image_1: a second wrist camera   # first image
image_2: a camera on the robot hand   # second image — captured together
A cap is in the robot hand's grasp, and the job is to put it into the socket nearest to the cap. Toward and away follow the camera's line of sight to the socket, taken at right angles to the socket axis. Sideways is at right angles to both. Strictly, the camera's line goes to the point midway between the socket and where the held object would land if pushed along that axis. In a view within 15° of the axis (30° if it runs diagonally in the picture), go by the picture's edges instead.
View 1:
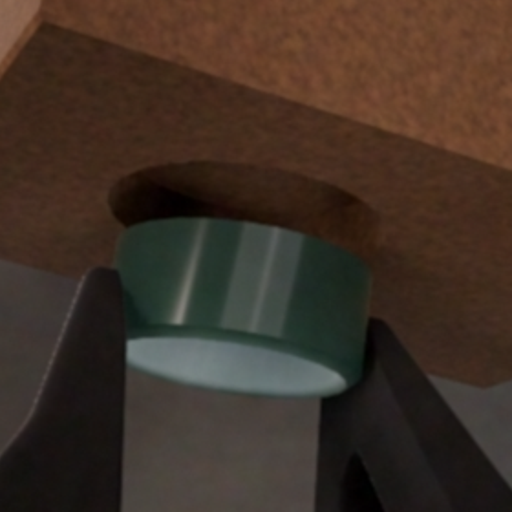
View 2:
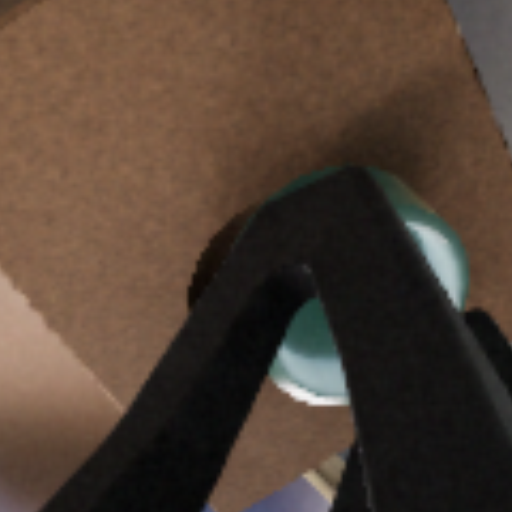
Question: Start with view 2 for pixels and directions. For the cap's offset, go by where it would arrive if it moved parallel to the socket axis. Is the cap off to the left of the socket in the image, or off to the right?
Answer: It's off to the right.
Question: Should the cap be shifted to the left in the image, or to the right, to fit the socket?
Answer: It should be shifted to the left.
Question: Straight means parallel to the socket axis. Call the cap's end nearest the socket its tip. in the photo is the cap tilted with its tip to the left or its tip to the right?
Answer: left
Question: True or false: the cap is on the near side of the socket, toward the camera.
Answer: True
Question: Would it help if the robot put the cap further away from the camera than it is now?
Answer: Yes
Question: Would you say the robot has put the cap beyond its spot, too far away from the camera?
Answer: No
